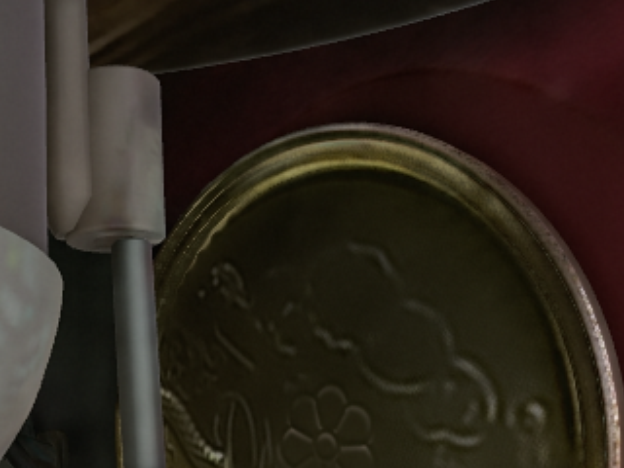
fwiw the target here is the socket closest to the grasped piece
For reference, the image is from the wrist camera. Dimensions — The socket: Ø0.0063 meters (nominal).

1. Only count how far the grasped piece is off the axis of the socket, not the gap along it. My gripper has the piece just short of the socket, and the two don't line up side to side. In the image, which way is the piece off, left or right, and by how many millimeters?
Right, 2.3 mm
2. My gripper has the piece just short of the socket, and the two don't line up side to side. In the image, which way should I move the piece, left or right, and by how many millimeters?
Left, 2.3 mm
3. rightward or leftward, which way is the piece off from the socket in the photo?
rightward
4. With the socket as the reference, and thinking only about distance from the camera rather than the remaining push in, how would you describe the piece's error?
Closer to the camera than the target
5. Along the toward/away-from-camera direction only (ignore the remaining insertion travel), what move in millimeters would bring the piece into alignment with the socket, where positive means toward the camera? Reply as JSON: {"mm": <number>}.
{"mm": -2.8}
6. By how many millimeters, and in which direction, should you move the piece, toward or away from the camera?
2.8 mm away from the camera
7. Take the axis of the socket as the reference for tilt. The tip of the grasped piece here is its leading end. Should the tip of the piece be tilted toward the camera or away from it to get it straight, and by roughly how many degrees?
Toward the camera, 5°
